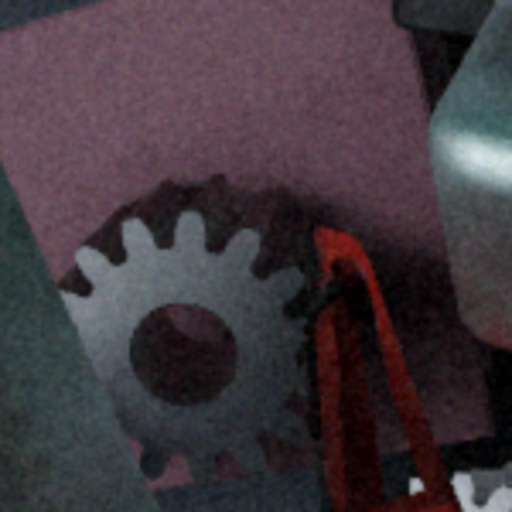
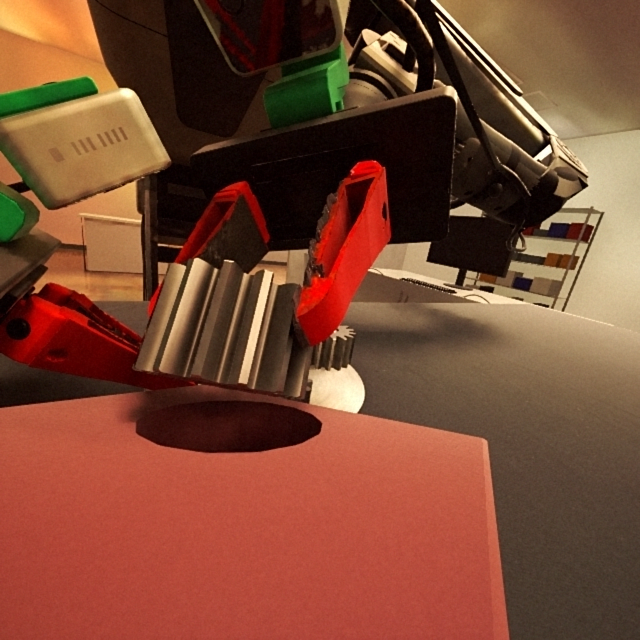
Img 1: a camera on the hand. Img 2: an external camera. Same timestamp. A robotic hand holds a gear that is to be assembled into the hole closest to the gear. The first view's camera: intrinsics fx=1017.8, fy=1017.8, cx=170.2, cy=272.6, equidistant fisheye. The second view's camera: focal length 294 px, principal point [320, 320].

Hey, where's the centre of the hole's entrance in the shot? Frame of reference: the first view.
[199, 307]

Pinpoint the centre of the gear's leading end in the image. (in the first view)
[210, 299]

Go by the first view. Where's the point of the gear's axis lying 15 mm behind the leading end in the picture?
[195, 330]

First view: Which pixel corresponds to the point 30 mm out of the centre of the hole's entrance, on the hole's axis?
[147, 325]

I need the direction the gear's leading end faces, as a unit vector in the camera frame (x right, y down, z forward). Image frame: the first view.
[0.19, -0.29, 0.94]

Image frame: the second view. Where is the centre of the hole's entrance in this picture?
[236, 419]

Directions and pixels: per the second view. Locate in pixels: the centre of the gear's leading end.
[223, 386]

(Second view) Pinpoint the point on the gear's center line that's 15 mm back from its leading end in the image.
[237, 330]

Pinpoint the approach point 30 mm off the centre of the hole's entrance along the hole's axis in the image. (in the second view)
[247, 302]

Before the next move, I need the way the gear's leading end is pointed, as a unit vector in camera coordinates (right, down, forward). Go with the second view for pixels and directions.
[-0.16, 0.94, -0.30]

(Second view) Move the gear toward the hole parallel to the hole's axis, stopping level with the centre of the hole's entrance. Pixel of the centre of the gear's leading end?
[220, 417]

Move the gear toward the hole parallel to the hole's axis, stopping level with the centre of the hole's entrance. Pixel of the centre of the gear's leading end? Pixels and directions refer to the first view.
[222, 296]

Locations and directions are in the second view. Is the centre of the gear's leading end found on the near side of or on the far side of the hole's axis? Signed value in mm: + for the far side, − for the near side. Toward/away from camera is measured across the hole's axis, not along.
2.1

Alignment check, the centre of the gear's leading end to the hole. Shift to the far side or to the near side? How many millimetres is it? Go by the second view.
Near side, 2.1 mm

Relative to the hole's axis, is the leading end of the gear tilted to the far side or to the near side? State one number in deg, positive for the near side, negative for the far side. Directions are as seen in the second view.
12

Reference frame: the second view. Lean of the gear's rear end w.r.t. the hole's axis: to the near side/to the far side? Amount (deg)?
Far side, 12°

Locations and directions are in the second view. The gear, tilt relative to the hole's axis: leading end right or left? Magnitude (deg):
Left, 8°

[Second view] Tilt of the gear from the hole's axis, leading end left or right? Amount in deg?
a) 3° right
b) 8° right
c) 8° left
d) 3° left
c
